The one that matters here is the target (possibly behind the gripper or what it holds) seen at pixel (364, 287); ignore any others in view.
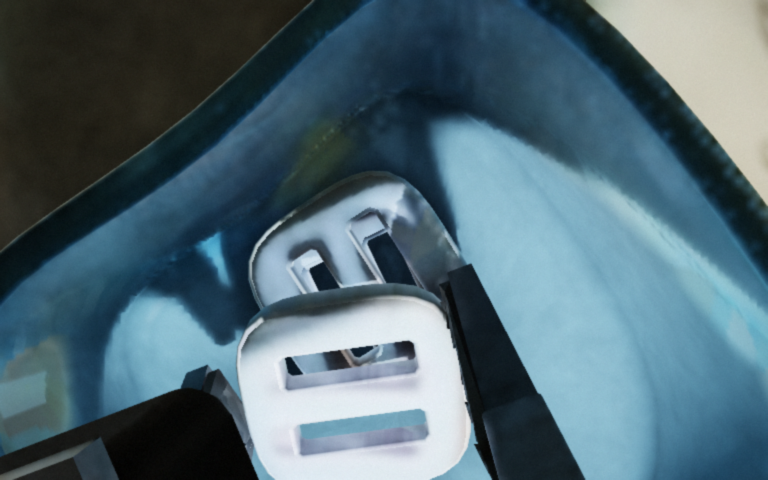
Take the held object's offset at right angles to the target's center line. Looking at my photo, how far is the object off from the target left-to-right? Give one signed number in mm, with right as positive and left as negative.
-1.5 mm

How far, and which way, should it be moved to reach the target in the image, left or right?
1.5 mm right

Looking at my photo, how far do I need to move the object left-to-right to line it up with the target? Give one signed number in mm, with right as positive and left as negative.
+1.5 mm

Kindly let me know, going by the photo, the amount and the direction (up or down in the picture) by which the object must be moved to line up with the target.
Up, 17.1 mm

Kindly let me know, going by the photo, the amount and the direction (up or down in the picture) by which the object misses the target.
Down, 17.1 mm

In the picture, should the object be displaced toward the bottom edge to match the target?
No

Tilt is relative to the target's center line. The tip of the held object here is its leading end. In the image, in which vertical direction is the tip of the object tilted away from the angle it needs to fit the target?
Up

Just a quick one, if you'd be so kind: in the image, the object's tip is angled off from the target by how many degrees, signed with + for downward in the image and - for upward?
-13°

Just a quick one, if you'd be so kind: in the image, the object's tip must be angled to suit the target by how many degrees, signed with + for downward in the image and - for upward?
+13°
